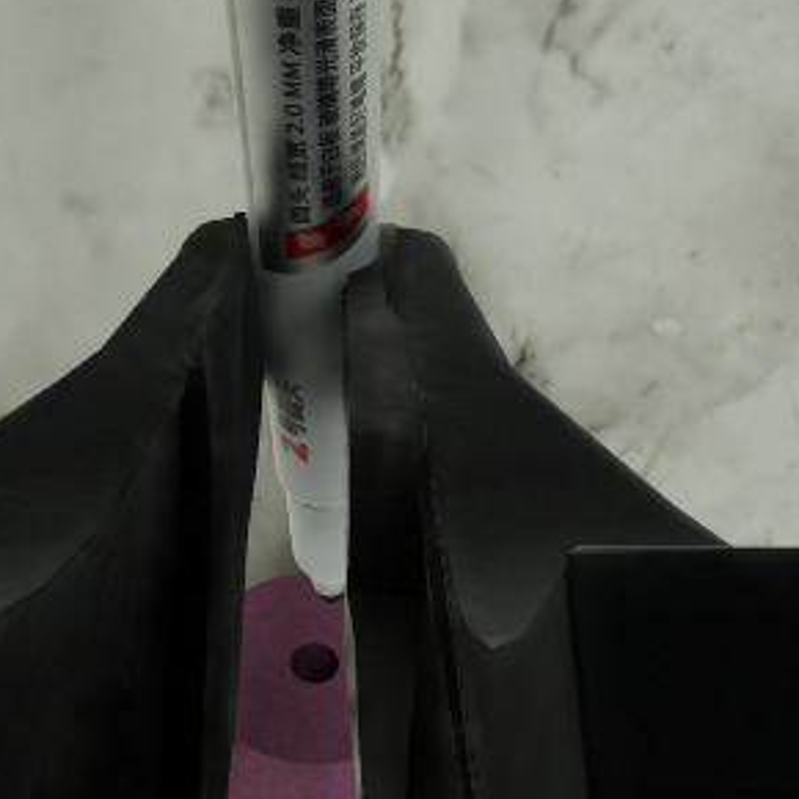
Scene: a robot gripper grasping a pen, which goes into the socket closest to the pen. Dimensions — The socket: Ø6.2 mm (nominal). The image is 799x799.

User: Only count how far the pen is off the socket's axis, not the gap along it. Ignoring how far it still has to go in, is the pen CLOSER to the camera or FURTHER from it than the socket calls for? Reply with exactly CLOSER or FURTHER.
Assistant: CLOSER

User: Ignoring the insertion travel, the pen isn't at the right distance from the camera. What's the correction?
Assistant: Move it farther from the camera.

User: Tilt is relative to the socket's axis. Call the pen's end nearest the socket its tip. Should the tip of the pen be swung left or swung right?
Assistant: It should be swung left.

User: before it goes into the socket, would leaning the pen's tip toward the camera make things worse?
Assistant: no

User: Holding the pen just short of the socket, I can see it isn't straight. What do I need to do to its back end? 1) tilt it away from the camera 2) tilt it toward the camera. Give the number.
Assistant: 1

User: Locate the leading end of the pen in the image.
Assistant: [332, 601]

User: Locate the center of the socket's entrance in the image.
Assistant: [314, 662]

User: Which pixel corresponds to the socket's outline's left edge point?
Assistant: [289, 660]

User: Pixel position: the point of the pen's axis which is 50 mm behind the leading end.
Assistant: [321, 396]

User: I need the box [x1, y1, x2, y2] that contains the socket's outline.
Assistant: [289, 643, 338, 683]

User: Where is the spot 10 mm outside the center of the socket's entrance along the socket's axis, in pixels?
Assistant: [320, 607]

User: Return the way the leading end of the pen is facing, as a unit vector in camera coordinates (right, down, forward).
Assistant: [-0.03, 0.66, 0.75]

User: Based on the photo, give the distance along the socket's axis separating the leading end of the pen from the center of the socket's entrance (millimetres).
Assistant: 18.4 mm

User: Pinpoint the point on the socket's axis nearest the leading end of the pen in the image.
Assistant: [326, 558]

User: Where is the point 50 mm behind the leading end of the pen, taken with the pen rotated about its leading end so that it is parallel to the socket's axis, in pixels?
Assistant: [373, 263]

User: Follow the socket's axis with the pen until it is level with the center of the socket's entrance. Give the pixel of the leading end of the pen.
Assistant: [319, 706]
